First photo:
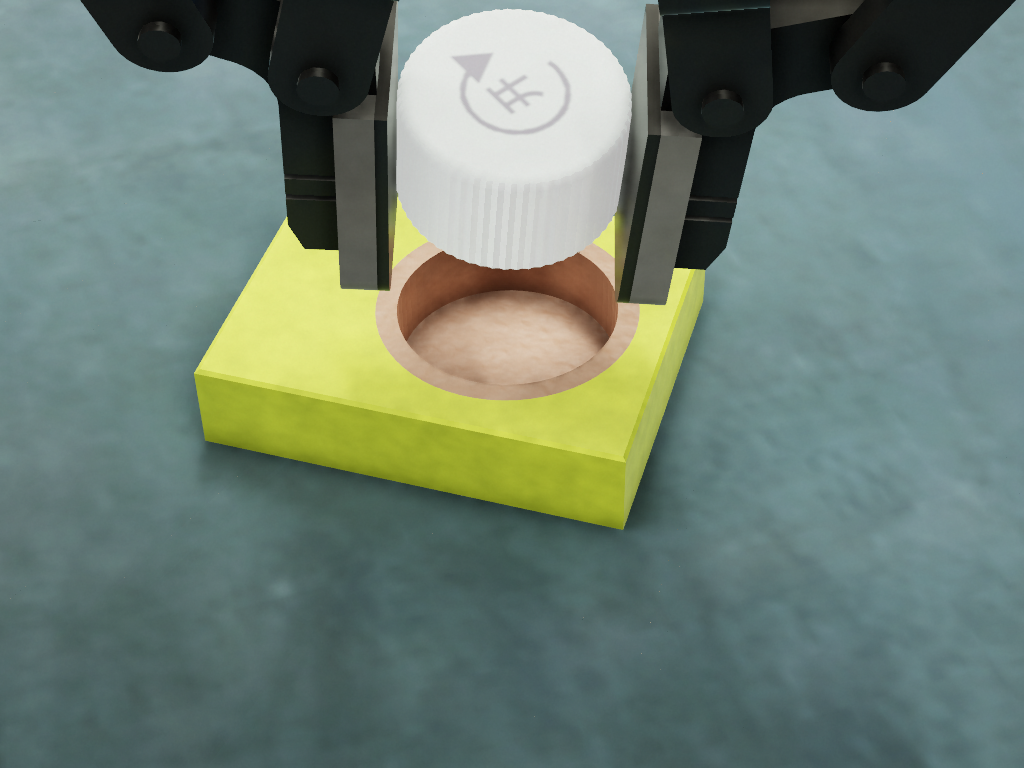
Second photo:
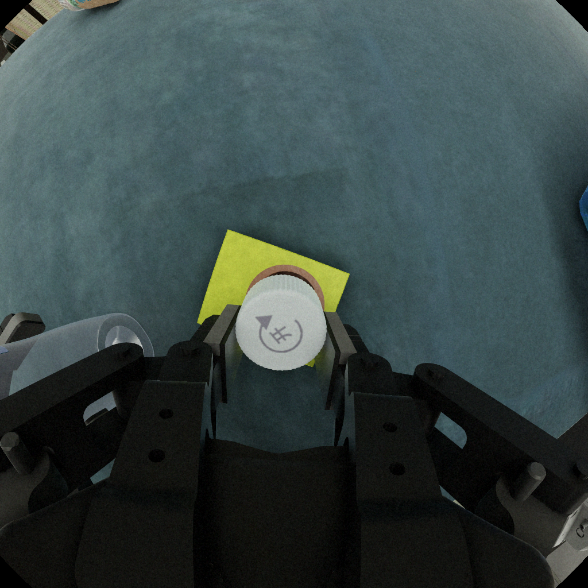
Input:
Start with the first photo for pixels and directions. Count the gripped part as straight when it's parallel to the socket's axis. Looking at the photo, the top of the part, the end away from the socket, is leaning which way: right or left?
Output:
right
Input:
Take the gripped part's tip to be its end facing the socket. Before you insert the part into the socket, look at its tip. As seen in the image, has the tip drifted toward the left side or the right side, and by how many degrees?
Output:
The left side, 3 degrees
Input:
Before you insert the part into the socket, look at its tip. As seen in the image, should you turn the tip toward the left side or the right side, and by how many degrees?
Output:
The right side, 3 degrees
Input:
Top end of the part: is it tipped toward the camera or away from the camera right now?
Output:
toward
